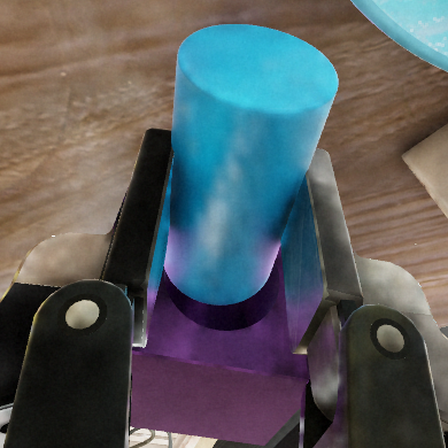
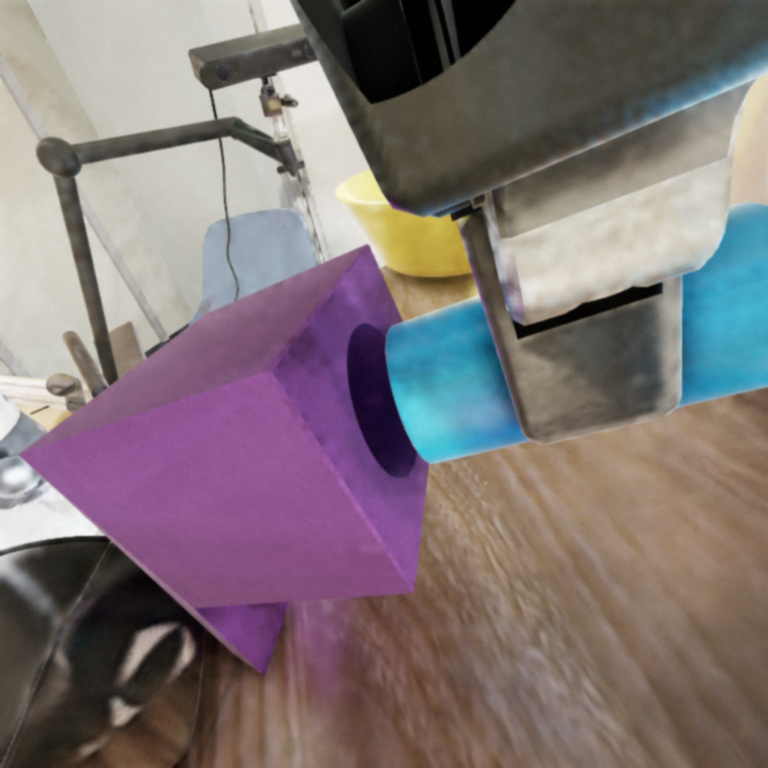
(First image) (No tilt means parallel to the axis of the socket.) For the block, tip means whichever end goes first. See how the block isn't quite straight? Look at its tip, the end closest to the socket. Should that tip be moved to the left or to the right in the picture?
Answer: Left
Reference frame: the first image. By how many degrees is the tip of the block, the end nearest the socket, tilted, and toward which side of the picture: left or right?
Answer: 4° to the right
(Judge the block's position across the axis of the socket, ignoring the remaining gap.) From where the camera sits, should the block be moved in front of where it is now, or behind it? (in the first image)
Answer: in front
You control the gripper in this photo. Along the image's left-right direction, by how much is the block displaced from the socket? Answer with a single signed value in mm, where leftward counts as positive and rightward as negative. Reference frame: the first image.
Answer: +2.9 mm
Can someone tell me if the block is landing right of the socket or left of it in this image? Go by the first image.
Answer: It's landing left of it.
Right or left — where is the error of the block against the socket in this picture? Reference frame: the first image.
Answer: Left
